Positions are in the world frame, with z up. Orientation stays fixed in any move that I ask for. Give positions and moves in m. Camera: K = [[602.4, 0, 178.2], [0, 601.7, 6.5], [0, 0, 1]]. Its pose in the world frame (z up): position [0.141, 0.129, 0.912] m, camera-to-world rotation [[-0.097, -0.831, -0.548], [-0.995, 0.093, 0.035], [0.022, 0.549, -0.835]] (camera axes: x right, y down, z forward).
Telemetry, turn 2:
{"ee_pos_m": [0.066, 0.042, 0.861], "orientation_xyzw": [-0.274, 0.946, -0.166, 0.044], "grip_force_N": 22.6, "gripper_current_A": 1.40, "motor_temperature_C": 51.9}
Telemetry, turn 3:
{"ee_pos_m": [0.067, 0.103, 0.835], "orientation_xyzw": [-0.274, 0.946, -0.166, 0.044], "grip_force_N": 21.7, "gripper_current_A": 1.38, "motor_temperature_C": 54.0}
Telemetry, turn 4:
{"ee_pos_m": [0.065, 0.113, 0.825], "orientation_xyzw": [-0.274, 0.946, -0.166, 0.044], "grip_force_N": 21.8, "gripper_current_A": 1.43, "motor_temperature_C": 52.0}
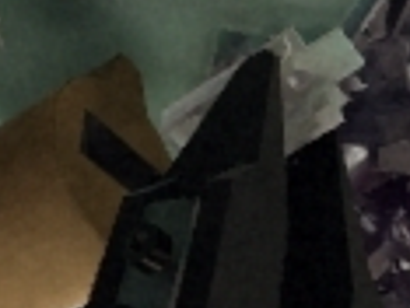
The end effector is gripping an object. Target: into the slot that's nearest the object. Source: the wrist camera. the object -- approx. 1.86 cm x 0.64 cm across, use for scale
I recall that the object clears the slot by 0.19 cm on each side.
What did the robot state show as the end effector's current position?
[0.065, 0.113, 0.825]

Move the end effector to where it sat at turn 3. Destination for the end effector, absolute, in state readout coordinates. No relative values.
[0.067, 0.103, 0.835]

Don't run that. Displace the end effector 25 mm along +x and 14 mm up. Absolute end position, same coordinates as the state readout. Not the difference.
[0.090, 0.113, 0.839]
